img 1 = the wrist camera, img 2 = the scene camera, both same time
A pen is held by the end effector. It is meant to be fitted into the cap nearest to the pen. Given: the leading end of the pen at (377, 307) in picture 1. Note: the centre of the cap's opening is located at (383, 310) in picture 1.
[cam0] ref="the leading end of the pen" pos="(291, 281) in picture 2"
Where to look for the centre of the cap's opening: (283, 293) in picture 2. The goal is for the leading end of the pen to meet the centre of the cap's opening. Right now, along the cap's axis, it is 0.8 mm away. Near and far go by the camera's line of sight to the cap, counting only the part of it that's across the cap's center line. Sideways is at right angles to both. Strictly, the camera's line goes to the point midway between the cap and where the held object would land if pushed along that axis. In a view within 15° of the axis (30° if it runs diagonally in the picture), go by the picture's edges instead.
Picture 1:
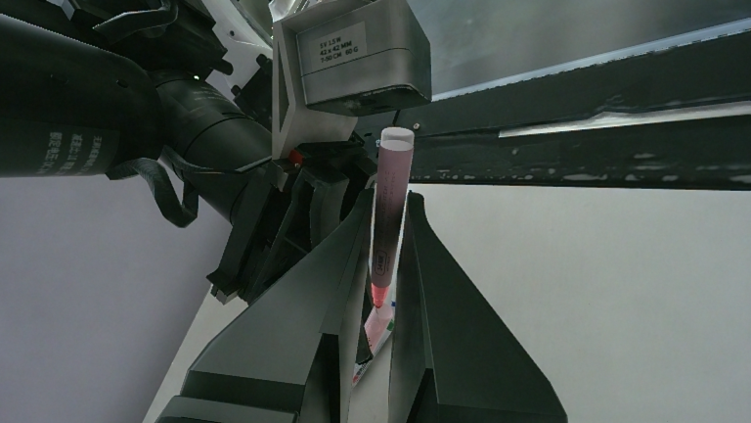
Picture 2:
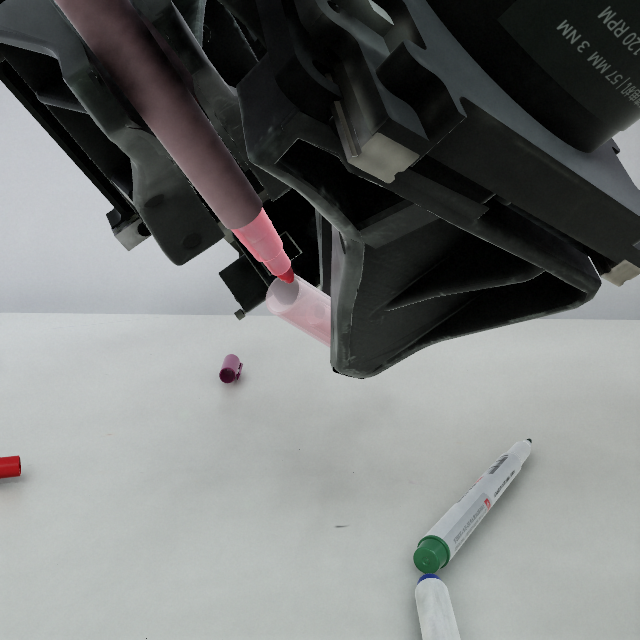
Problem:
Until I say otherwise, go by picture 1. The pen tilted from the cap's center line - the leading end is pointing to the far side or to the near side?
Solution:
far side
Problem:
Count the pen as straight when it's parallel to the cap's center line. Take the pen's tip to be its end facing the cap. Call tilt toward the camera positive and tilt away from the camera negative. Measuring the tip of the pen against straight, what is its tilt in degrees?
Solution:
-14°
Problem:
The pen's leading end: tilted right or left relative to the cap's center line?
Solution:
right
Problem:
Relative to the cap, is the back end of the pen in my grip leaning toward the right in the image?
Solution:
No
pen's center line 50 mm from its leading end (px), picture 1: (384, 248)
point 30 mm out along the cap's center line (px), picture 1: (402, 274)
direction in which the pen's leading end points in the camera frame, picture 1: [-0.06, 0.81, 0.58]
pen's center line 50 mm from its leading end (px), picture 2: (191, 139)
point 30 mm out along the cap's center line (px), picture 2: (209, 247)
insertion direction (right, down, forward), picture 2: [0.57, 0.35, 0.75]
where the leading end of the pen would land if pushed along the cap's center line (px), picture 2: (293, 282)
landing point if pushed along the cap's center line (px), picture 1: (377, 308)
